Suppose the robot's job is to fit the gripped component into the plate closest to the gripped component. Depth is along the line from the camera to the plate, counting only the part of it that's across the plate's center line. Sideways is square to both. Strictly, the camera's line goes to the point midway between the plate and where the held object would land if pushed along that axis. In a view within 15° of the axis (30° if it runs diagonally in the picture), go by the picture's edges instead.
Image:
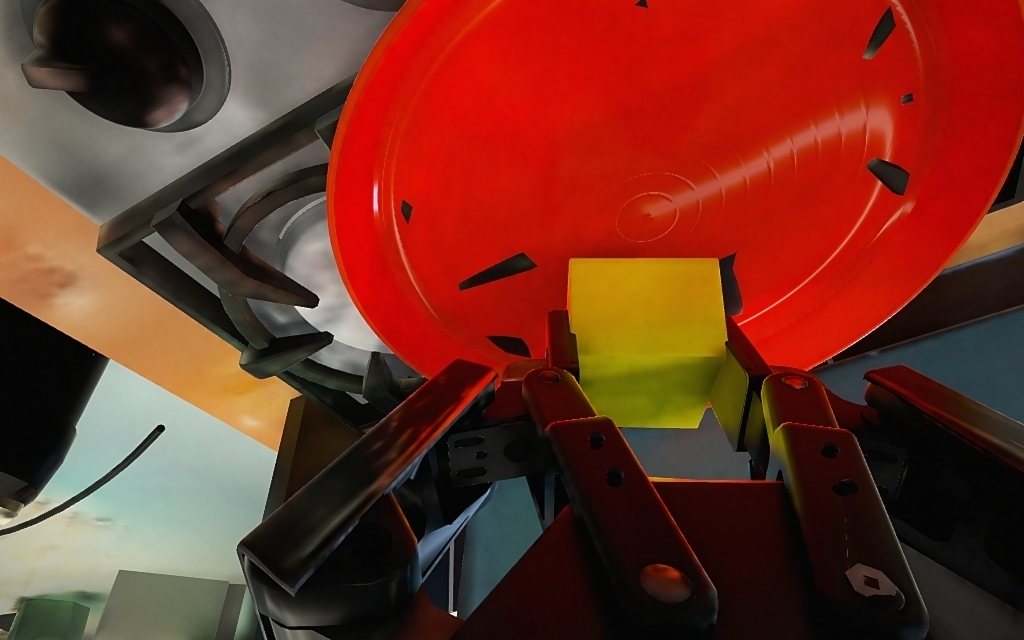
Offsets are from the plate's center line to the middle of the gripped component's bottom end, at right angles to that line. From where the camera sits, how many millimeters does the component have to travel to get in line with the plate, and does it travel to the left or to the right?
11.0 mm, to the right
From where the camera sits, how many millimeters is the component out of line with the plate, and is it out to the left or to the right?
11.0 mm, to the left
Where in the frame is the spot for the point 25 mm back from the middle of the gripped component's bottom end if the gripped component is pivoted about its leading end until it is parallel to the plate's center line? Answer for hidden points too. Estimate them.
(652, 371)
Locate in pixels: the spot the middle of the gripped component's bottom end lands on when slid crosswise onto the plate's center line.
(663, 266)
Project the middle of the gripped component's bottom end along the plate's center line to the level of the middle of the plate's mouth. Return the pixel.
(630, 289)
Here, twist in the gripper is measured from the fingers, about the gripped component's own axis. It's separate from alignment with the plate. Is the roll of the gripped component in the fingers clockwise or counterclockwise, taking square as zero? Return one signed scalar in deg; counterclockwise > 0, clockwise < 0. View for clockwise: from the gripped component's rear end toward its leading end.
0
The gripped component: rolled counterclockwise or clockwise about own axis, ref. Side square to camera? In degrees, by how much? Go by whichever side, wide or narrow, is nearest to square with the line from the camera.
clockwise, 11°
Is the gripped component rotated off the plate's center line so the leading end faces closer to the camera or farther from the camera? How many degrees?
closer, 1°
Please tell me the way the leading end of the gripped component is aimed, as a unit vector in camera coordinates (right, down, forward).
[0.04, -0.78, 0.62]
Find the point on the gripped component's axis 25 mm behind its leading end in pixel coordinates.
(643, 374)
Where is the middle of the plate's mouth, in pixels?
(658, 251)
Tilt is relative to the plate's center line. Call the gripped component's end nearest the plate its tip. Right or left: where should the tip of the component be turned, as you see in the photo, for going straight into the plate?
left
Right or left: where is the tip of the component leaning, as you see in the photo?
right
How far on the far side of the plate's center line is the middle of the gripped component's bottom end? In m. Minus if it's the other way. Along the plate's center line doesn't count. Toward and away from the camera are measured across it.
0.0119
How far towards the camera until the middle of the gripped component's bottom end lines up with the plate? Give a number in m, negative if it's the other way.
0.0119
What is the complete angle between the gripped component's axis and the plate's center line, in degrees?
6°
